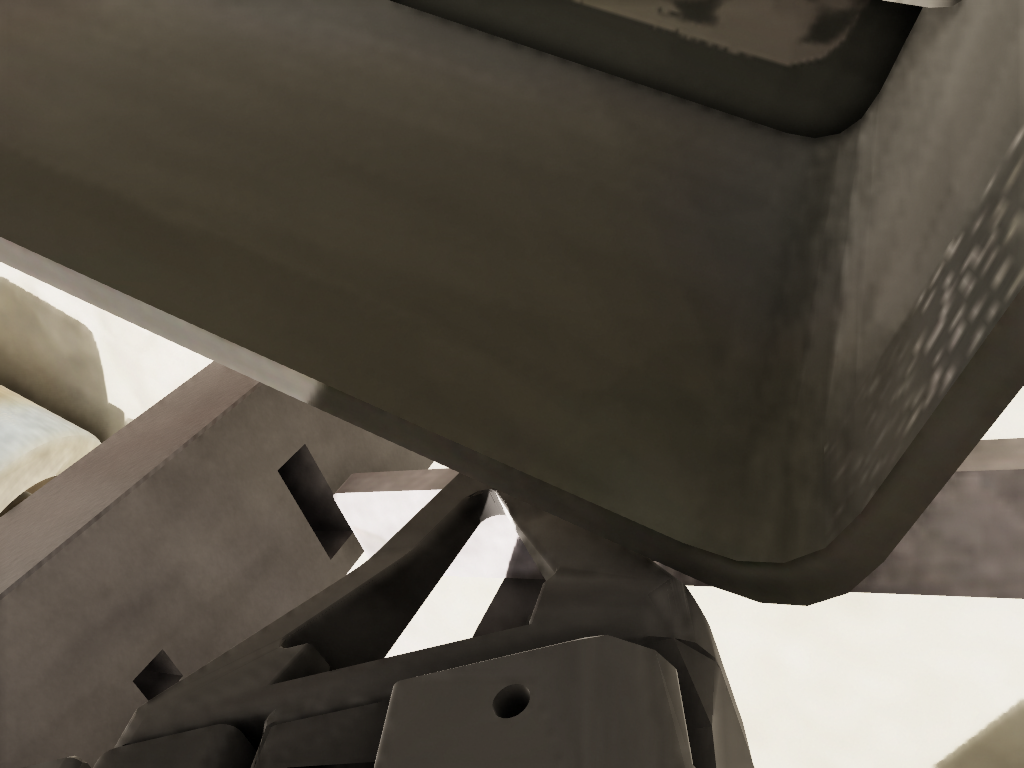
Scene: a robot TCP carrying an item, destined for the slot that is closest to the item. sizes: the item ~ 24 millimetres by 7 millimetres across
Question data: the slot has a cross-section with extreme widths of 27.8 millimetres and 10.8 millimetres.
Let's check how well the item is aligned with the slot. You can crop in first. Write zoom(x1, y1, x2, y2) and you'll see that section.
zoom(240, 360, 610, 730)
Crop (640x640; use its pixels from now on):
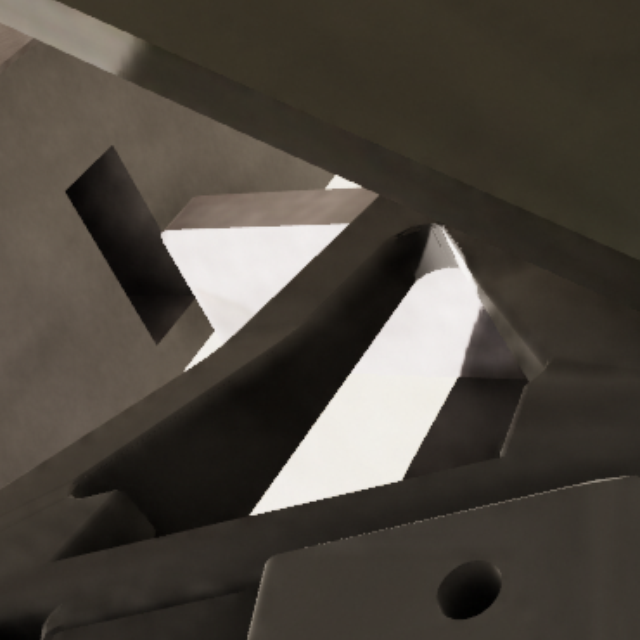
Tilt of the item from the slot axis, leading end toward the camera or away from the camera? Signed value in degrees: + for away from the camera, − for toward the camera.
1
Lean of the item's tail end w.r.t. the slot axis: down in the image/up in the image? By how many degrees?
0 degrees
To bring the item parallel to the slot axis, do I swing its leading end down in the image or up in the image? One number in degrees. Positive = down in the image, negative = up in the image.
0
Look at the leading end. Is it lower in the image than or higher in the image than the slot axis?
lower
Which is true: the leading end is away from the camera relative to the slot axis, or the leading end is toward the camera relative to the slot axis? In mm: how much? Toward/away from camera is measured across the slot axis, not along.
toward, 2.6 mm
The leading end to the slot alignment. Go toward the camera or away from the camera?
away
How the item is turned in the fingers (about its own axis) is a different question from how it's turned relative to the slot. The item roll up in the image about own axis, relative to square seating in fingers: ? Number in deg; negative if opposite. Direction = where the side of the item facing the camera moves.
0
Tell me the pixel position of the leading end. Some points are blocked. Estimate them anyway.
[212, 283]
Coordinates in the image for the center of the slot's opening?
[134, 246]
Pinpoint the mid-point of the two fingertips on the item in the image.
[486, 269]
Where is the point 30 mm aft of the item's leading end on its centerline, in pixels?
[396, 282]
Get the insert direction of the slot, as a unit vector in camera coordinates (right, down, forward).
[-0.85, 0.10, 0.51]
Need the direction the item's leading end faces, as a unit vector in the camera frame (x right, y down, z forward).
[-0.85, 0.10, 0.52]
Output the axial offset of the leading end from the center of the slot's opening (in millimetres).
17.2 mm
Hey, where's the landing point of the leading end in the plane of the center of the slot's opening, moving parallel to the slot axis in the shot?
[120, 285]
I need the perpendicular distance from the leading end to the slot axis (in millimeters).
6.0 mm
